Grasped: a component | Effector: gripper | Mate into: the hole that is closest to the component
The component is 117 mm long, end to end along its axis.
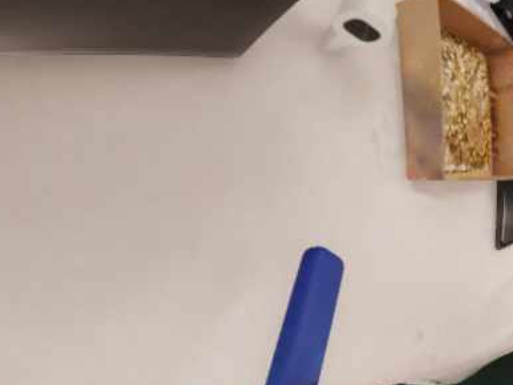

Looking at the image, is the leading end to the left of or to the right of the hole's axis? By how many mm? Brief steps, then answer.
Leading end at (325, 251), hole at (361, 30)
Gap along the axis ≈ 118.8 mm
Pushed straight in, it lands at (382, 36)
Its miss has a component of 21.8 px to the right
Scale that way ≈ 1.82 px/mm
Offset = 21.8 / 1.82 = 12.0 mm
=> 12.0 mm right
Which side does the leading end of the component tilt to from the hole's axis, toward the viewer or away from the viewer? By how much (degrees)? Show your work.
If it were straight, the component would be seen about 91° from end-on
It's seen about 62° from end-on
Its rear end leans 91 - 62 = 29° toward the viewer, so its leading end points away from the viewer
=> 29° away
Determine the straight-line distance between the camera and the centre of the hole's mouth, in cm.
18.7 cm
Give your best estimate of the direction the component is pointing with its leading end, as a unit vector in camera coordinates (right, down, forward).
[0.21, -0.79, 0.58]
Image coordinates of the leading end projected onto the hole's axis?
(300, 244)
